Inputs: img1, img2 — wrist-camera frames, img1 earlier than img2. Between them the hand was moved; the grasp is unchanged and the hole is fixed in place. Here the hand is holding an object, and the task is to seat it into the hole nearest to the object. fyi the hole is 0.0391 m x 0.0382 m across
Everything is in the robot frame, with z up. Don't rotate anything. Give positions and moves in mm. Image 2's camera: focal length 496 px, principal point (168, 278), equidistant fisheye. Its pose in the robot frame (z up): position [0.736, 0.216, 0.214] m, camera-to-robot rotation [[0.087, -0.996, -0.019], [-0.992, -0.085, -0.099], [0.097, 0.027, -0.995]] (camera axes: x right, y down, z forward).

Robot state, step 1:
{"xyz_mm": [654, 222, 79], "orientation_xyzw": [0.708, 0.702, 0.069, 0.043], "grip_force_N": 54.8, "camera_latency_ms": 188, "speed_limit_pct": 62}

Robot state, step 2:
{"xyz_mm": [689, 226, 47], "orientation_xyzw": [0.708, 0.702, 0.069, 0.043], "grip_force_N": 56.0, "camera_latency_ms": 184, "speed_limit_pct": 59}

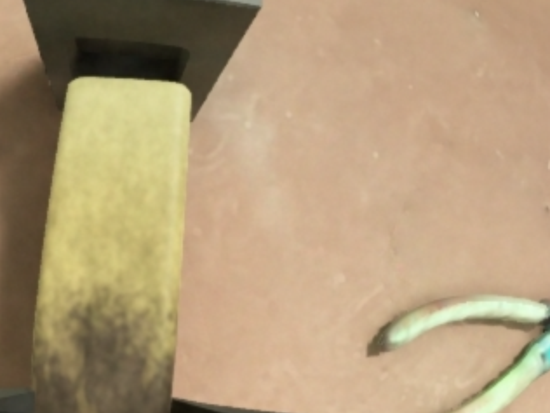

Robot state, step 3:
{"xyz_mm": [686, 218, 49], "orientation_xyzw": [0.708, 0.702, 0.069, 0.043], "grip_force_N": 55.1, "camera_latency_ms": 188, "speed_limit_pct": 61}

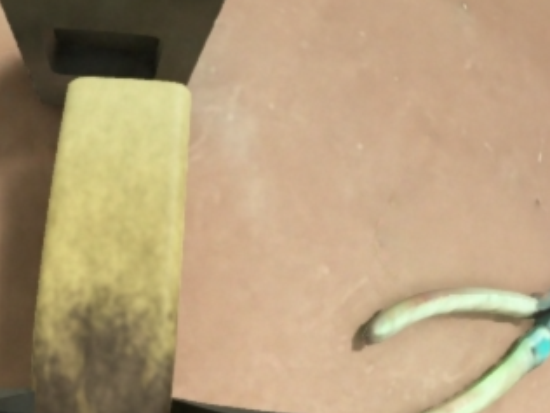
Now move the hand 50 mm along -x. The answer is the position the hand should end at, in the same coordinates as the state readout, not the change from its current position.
[636, 218, 49]

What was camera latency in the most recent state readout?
188 ms
